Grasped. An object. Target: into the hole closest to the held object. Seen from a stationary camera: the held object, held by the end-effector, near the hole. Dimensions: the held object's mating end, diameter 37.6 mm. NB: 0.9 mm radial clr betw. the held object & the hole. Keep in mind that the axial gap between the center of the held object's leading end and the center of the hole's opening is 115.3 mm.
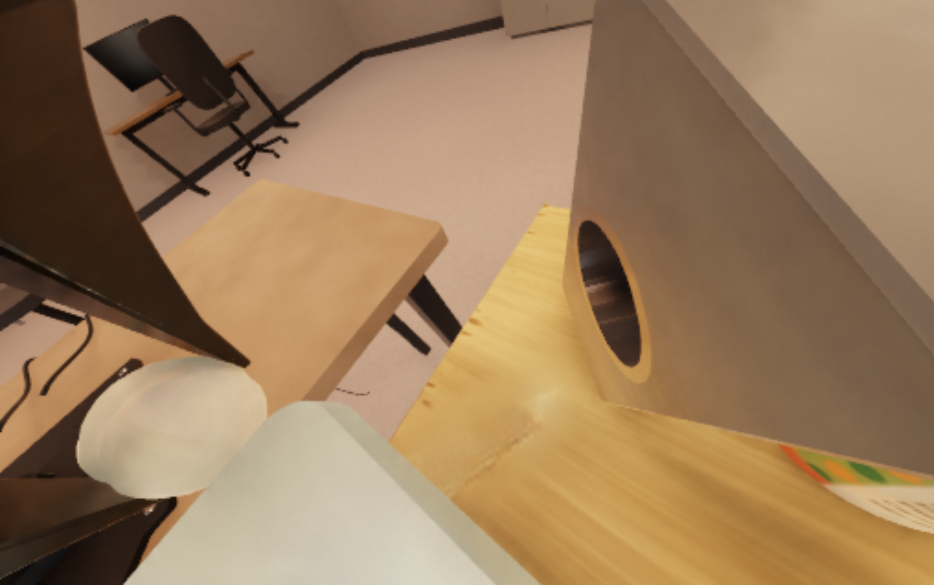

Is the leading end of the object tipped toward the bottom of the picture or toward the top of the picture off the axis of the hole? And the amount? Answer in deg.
down, 17.7°
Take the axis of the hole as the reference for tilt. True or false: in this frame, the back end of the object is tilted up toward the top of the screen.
True
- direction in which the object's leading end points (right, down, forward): [0.85, 0.00, -0.52]
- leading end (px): x=216, y=443
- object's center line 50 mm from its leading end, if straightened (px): x=94, y=469
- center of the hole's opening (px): x=603, y=292
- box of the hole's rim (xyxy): [577, 220, 641, 366]
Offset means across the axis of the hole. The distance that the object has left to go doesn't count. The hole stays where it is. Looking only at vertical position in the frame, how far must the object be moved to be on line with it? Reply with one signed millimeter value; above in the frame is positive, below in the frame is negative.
+16 mm
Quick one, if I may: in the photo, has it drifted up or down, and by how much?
Down, 16 mm
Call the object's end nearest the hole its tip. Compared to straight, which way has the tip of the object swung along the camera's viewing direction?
Toward the camera
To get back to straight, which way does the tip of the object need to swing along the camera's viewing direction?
Away from the camera
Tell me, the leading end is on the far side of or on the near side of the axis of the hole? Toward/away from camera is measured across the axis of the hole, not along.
near side
